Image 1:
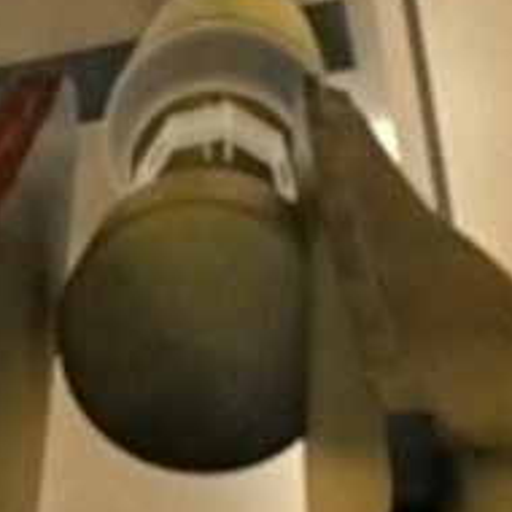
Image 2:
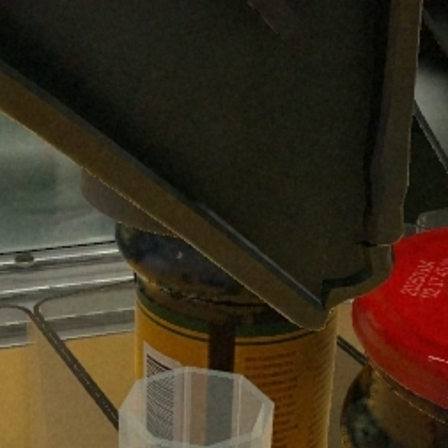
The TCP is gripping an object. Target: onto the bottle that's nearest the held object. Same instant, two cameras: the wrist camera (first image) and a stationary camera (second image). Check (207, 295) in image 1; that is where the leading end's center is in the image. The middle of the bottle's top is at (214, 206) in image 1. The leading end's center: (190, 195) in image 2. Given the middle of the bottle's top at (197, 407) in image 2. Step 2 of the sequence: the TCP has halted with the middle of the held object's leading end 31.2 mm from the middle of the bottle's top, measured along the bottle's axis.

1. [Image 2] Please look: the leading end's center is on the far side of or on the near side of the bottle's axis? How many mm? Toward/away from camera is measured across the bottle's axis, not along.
Near side, 1 mm

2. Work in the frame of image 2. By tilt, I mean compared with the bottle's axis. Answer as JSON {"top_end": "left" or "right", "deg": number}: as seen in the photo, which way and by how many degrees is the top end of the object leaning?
{"top_end": "right", "deg": 4.1}

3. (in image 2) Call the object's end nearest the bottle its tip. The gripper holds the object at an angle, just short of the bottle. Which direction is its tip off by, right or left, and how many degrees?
Left, 4.1 degrees

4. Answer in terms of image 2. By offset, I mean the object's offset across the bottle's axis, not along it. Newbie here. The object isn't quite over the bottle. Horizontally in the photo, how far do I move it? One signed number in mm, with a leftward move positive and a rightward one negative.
-2 mm

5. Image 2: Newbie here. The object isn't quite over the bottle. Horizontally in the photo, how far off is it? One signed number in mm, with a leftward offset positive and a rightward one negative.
+2 mm

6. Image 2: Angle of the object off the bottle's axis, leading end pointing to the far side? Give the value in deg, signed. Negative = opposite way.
-1.3

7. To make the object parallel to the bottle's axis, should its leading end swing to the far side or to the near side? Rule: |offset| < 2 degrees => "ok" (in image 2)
ok
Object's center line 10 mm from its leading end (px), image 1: (204, 319)
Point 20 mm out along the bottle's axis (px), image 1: (209, 250)
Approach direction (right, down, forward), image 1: [-0.05, -0.04, 1.00]
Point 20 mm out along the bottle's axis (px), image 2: (201, 275)
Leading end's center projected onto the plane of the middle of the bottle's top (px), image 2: (185, 409)
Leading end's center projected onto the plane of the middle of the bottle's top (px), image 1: (215, 219)
